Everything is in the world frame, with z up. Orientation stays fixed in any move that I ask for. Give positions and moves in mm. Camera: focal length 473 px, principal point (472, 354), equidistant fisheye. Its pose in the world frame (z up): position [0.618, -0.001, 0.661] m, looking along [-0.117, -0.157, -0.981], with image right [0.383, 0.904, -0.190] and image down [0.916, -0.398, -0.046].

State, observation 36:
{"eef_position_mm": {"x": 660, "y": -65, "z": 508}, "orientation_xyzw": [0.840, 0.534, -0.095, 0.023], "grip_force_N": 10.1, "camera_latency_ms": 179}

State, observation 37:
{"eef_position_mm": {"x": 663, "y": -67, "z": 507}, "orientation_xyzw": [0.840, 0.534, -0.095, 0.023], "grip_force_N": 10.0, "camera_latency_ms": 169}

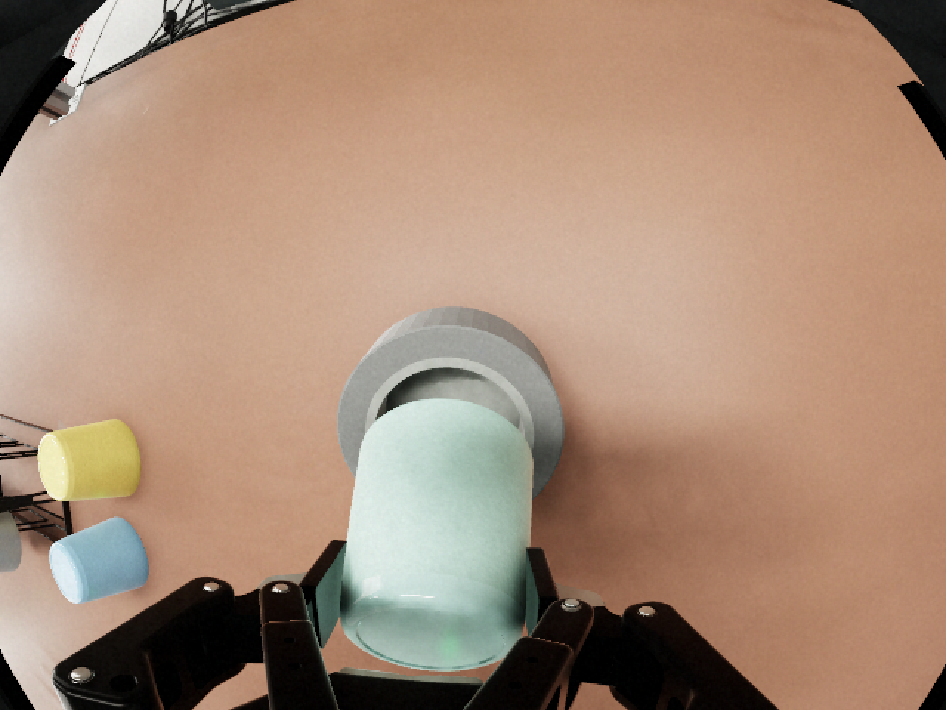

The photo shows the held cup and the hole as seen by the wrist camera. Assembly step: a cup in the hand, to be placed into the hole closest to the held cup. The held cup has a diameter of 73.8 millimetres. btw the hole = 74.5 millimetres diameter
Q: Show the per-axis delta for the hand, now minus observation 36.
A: {"x": 3, "y": -2, "z": -1}
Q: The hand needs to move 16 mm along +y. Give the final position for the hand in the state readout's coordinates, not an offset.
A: {"x": 663, "y": -51, "z": 507}
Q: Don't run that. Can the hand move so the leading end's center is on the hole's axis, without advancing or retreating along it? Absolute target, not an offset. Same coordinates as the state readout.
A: {"x": 666, "y": -70, "z": 506}
